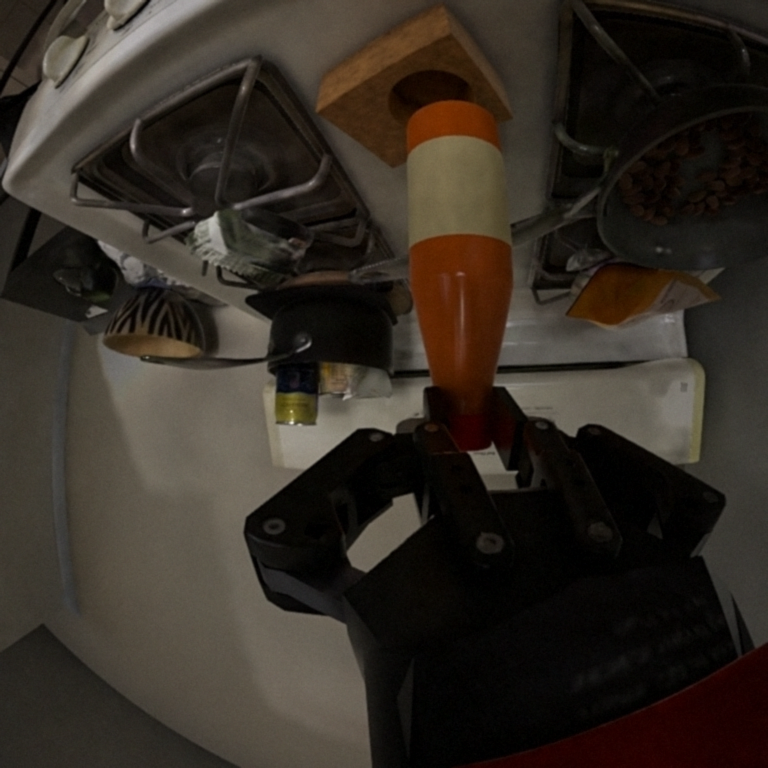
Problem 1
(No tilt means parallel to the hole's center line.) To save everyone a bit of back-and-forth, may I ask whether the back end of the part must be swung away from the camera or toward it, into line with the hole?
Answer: Toward

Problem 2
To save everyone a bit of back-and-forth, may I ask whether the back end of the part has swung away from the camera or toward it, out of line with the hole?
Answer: Away

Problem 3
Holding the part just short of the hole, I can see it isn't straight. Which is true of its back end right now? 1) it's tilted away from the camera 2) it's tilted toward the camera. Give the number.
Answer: 1

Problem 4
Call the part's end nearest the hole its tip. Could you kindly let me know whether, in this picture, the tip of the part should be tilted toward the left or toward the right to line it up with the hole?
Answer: The tip should be tilted toward the left.

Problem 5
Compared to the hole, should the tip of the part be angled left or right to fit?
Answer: Left.

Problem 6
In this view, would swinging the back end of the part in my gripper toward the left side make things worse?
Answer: Yes

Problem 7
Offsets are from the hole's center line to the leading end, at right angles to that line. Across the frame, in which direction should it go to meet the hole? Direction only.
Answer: left
